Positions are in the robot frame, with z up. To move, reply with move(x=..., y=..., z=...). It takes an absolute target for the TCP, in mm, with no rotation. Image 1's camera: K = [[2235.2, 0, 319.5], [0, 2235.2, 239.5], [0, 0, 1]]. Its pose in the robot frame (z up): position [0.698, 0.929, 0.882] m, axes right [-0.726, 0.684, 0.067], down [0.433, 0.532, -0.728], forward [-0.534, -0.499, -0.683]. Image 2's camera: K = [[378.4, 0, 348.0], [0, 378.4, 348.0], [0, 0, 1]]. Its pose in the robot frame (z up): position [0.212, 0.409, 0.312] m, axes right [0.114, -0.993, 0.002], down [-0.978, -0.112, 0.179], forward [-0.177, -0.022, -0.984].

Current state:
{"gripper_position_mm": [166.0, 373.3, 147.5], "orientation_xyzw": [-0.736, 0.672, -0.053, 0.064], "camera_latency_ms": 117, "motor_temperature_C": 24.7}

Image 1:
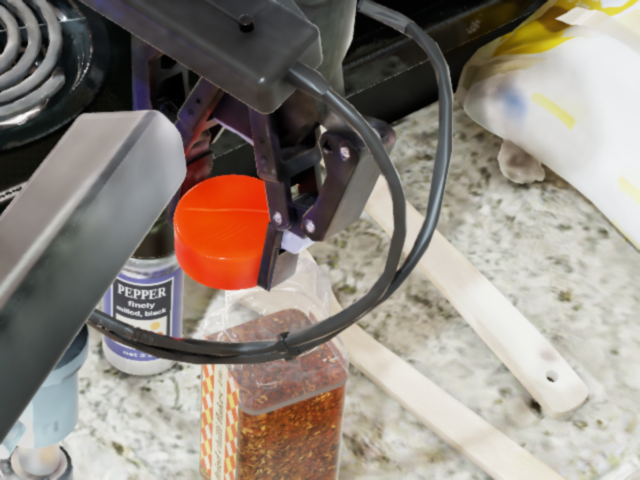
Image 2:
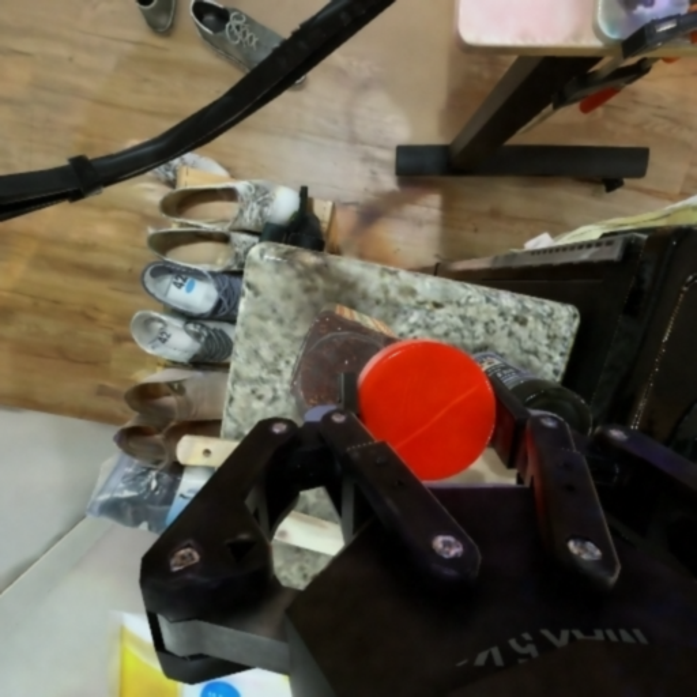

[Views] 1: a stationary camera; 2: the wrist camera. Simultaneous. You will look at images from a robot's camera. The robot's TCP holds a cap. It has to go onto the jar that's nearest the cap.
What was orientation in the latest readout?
[-0.736, 0.672, -0.053, 0.064]
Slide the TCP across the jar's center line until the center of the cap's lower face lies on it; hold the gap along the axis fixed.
move(x=164.2, y=403.2, z=147.5)
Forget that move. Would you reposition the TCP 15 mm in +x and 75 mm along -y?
move(x=181.0, y=298.3, z=147.5)
